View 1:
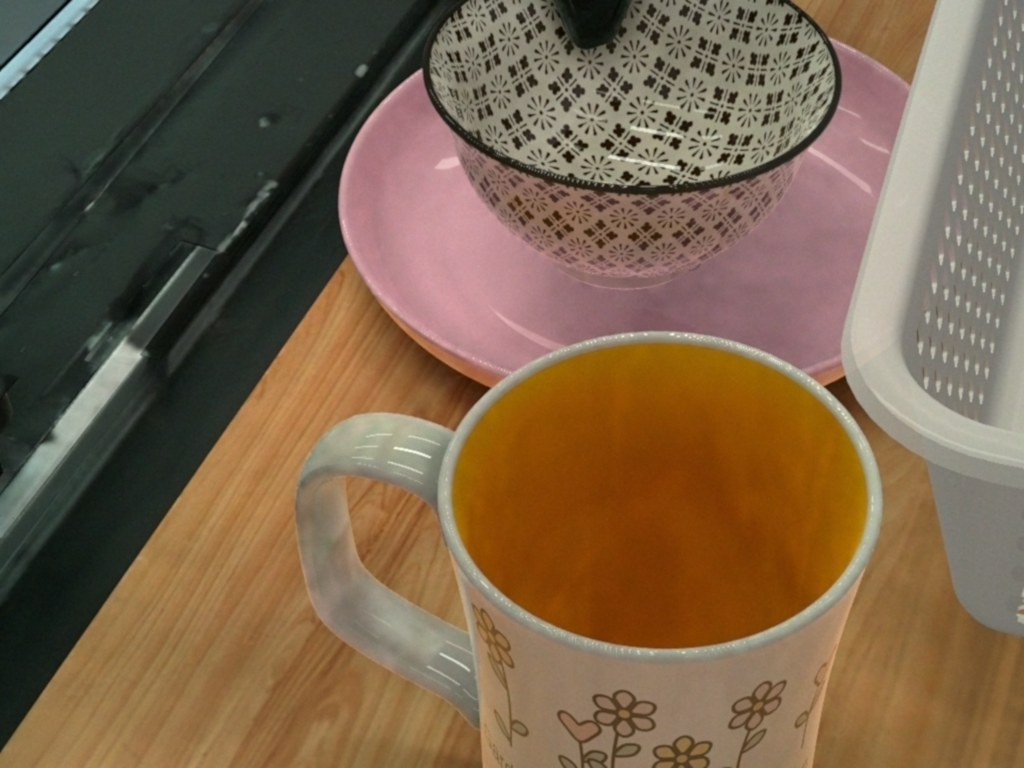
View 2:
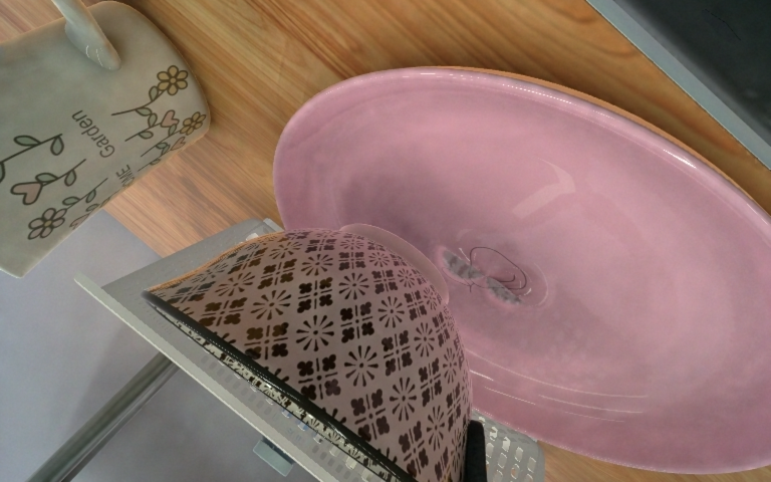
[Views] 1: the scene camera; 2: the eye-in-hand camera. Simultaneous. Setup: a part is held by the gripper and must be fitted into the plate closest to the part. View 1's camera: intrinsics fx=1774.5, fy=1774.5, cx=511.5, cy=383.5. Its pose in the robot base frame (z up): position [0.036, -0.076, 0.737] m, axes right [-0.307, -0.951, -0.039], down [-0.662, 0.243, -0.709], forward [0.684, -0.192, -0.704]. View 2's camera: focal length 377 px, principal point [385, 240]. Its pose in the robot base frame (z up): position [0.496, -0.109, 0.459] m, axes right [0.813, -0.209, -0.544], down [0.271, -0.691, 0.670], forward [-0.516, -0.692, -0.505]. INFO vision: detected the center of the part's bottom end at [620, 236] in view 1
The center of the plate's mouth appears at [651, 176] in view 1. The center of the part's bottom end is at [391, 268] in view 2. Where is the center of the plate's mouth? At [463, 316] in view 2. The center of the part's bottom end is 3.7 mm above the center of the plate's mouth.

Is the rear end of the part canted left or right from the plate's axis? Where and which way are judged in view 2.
Right

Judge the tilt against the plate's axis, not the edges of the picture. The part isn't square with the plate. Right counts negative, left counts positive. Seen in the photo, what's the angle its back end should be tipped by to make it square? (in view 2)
2°

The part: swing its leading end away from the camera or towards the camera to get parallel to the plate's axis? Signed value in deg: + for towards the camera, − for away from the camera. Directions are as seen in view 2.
-2

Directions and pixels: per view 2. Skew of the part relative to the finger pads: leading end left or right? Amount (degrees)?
Right, 19 deg

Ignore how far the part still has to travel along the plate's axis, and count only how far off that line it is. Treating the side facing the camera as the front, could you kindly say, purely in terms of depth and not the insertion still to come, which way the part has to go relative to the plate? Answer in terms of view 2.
Toward the back

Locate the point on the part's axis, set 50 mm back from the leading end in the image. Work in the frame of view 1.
[629, 97]

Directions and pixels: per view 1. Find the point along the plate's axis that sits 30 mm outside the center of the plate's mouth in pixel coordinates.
[652, 98]

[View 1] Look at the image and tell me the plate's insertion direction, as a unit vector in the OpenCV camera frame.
[0.04, 0.71, 0.70]

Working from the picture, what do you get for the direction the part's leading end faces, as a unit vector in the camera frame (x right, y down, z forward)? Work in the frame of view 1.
[-0.01, 0.73, 0.68]

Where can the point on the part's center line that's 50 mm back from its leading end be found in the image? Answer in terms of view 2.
[315, 379]

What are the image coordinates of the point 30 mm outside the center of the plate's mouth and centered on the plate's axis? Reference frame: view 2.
[427, 380]

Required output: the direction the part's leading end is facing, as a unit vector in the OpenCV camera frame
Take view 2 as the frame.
[0.52, -0.71, 0.47]

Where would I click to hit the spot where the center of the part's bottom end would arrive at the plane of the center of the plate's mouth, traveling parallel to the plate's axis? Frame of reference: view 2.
[396, 262]

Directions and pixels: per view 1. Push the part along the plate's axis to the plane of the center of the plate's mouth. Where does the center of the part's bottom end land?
[620, 245]

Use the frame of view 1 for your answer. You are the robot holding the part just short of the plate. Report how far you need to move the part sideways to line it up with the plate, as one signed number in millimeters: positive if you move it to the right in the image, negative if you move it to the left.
+9.2 mm

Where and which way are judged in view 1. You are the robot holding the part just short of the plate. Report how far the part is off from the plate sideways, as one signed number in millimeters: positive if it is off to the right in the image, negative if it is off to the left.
-9.2 mm
